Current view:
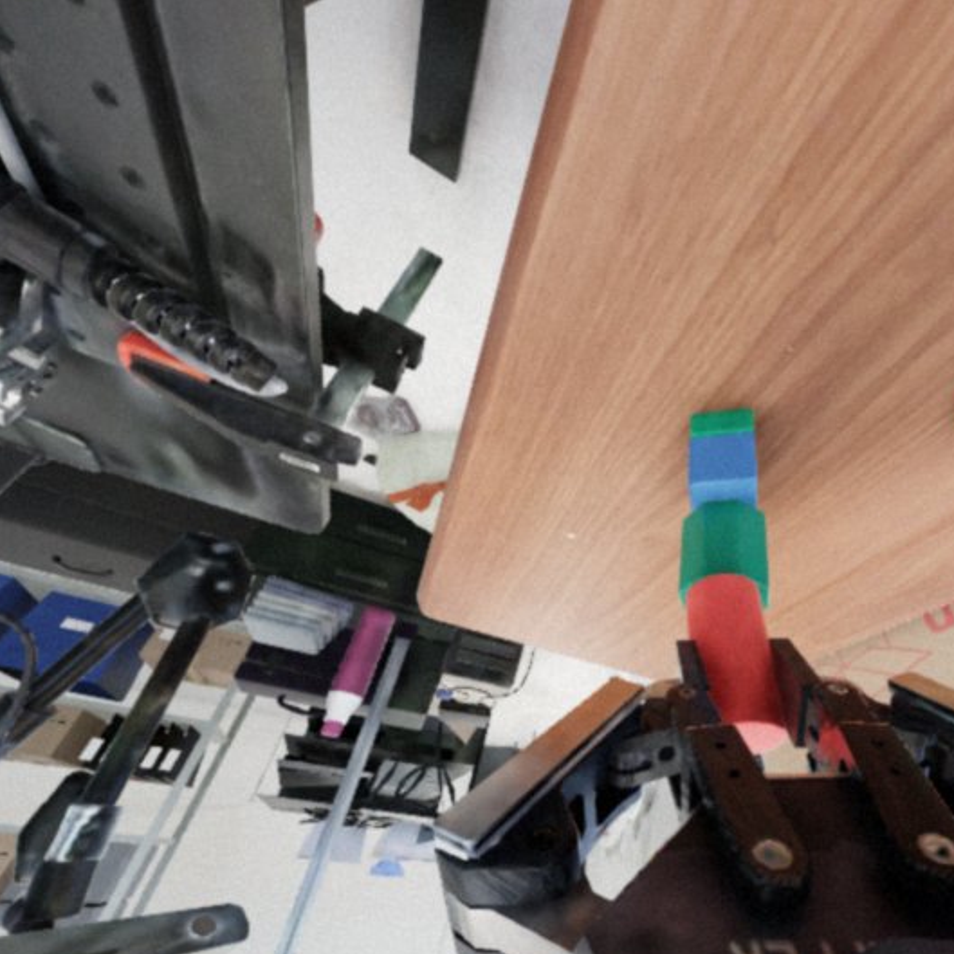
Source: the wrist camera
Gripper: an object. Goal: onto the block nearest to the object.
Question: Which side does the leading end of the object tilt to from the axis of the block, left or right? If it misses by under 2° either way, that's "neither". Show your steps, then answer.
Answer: Leading end at (721, 596)
50 mm back along its center line: (737, 710)
If it were straight, that would be at (723, 716)
The difference has a component of 13.7 px right
At about 2.91 px/mm, that's 13.7 / 2.91 = 4.7 mm
Its rear end leans asin(4.7 / 50) = 5° that way, so its leading end points left
Final answer: left
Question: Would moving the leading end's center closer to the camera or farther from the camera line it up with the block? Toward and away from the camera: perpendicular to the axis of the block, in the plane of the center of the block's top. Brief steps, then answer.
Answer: Leading end at (721, 596), block at (724, 600)
Gap along the axis ≈ 3.3 mm
Pushed straight on, it lands at (721, 590)
Its miss has a component of 10.6 px closer to the camera
Scale that way ≈ 1.26 px/mm
Offset = 10.6 / 1.26 = 8.4 mm
Final answer: farther
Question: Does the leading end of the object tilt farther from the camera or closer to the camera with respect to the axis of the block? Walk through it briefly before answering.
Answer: If it were straight, the object would be seen about 58° from end-on
It's seen about 52° from end-on
Its rear end leans 58 - 52 = 6° closer to the camera, so its leading end points farther from the camera
Final answer: farther
